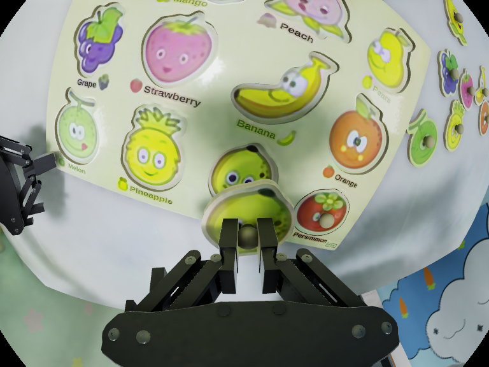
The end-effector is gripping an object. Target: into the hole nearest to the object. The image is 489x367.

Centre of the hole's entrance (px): [243, 182]
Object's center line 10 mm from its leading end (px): [248, 237]
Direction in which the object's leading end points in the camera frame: [-0.01, -0.58, 0.81]
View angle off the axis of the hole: 26°
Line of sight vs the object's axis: 47°
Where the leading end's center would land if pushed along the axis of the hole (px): [243, 186]
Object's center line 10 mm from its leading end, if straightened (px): [249, 234]

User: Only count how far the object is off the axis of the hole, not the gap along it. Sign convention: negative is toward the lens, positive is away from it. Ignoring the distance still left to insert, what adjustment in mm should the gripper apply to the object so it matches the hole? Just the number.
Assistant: -3.2

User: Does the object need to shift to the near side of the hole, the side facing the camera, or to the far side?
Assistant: near

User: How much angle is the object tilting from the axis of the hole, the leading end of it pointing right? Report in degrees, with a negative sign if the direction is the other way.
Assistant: +4

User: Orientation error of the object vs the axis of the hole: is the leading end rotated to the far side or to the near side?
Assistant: Near side

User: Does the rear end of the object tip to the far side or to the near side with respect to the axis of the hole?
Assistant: Far side
